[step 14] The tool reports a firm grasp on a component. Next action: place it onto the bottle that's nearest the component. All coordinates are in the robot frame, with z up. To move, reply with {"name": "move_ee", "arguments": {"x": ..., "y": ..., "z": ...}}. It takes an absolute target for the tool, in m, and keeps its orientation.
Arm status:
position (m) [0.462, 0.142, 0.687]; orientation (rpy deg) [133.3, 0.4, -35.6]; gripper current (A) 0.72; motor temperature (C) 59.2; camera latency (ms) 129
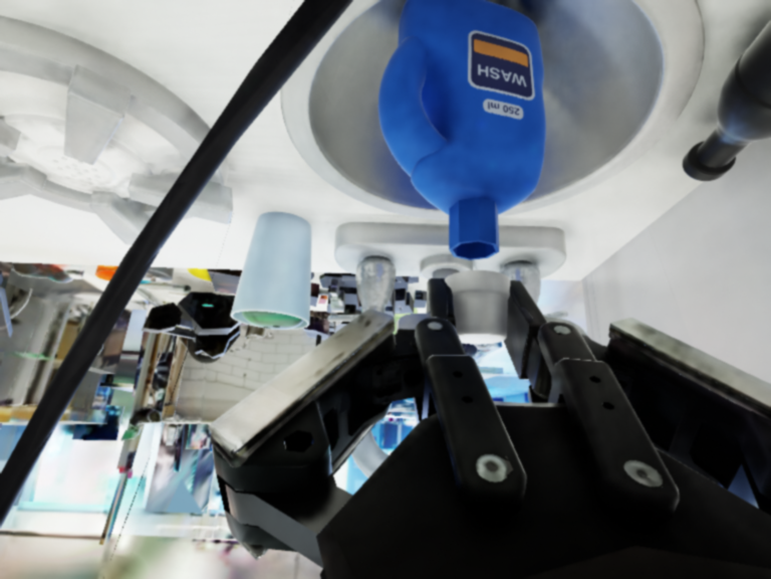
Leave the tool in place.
{"name": "move_ee", "arguments": {"x": 0.462, "y": 0.142, "z": 0.687}}
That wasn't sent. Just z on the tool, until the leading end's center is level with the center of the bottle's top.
{"name": "move_ee", "arguments": {"x": 0.462, "y": 0.142, "z": 0.673}}
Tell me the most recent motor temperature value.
59.2 C
